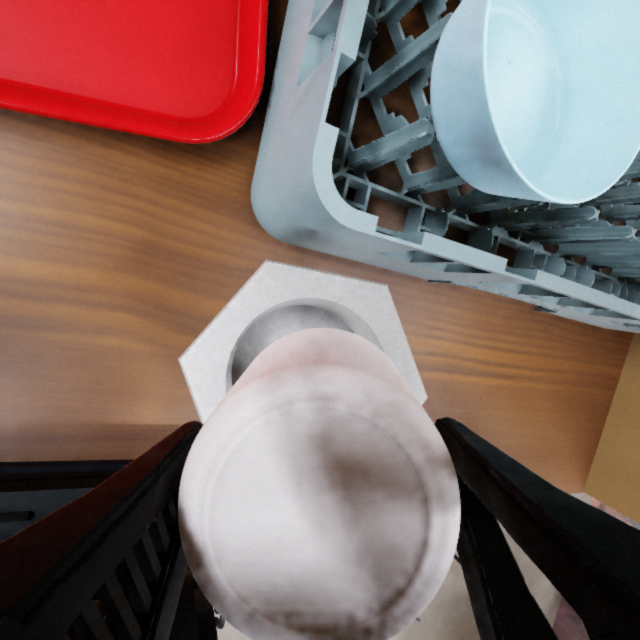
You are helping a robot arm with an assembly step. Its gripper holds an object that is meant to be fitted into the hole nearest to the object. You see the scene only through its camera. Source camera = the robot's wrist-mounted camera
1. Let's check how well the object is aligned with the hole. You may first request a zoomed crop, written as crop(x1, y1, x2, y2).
crop(150, 210, 500, 560)
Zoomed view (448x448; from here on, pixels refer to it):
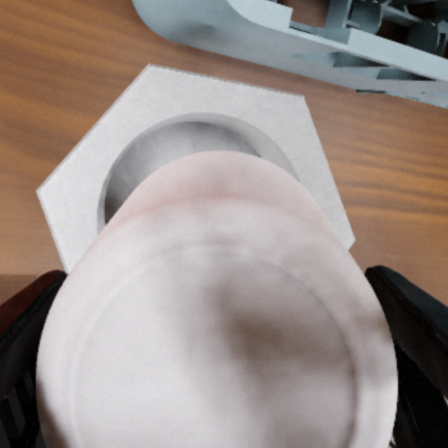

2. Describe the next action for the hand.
Tilt the object's back end 11° to the right, pivoting on its leading end. Move the object 2 mm to the left and 14 mm toward the top of the picture. Then guide it straight in.

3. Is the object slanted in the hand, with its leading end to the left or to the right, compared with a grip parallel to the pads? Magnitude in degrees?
Right, 1°
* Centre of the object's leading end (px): (220, 264)
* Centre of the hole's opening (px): (205, 217)
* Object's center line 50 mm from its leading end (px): (218, 314)
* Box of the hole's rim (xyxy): [96, 112, 305, 323]
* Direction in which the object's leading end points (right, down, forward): [0.01, 0.05, 1.00]
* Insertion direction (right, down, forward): [-0.17, 0.05, 0.98]

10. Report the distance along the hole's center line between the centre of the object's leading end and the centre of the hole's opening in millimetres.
Unclear when looking along the axis: about 14 to 33 mm. A side view would settle it.
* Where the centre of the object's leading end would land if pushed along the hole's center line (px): (211, 253)
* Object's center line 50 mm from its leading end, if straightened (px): (260, 312)
